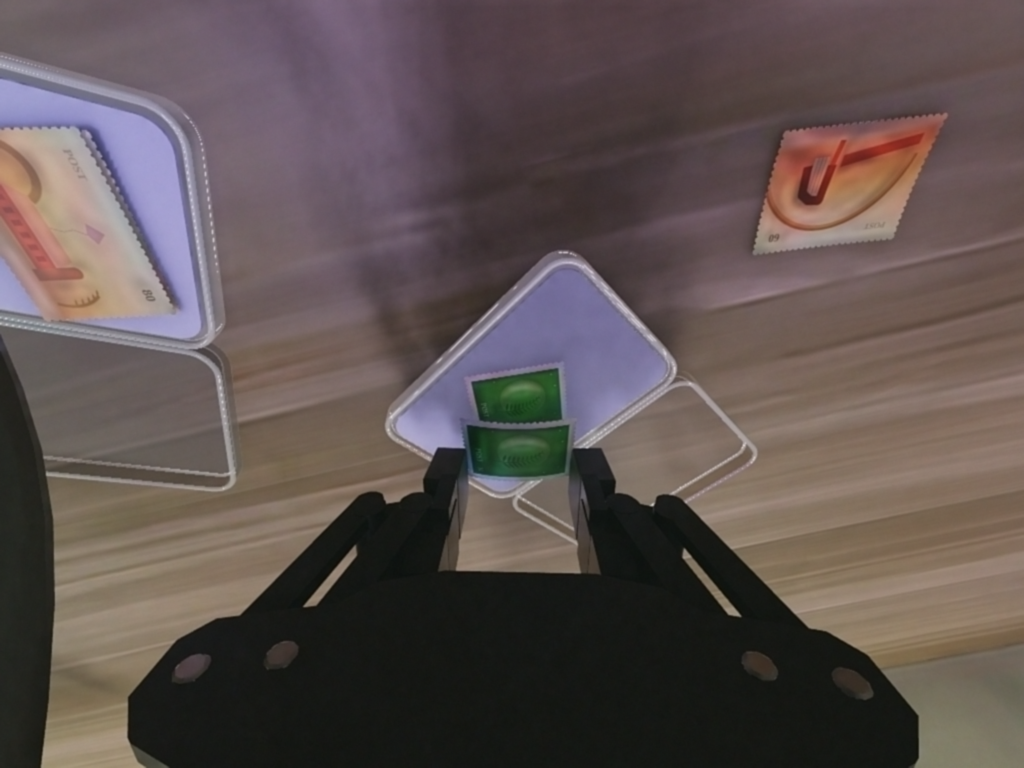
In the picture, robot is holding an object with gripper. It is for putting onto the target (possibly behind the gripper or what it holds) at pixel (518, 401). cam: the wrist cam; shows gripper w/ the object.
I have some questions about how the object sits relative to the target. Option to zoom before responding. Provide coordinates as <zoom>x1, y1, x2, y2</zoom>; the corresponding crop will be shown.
<zoom>430, 290, 660, 520</zoom>
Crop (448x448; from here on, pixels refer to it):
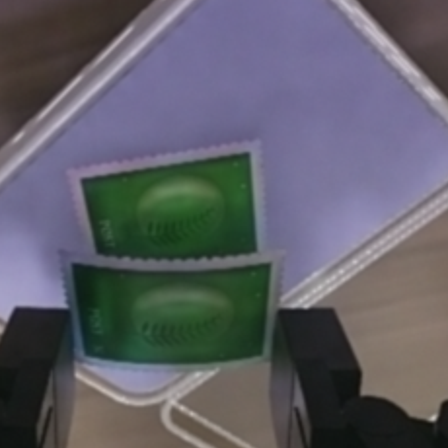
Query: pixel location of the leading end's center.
(172, 307)
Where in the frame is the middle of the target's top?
(173, 217)
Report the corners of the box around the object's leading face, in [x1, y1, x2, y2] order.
[56, 245, 286, 360]
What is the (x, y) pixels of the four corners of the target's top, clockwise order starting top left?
(65, 168), (262, 138), (269, 260), (93, 287)
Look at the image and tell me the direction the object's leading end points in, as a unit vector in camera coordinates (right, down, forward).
[0.01, -0.68, 0.74]
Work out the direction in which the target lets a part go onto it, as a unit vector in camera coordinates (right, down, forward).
[-0.09, -0.59, 0.80]
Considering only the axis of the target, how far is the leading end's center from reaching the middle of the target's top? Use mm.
20.3 mm
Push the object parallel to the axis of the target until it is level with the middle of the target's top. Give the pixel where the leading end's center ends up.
(159, 217)
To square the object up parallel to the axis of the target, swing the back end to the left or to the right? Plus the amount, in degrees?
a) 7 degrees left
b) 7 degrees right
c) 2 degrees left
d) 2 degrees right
b
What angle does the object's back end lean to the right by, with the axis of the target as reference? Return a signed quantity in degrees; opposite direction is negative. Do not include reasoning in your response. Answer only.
-7
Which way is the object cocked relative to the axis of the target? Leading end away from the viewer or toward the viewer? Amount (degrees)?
Toward, 5 degrees
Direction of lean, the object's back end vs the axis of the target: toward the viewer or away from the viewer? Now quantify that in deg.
Away, 5 degrees
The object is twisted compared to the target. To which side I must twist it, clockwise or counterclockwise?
Counterclockwise
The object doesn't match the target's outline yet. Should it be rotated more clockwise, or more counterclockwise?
It should be rotated more counterclockwise.
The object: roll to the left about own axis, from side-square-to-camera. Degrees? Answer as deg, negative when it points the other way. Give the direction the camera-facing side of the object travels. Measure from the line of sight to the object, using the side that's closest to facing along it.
1
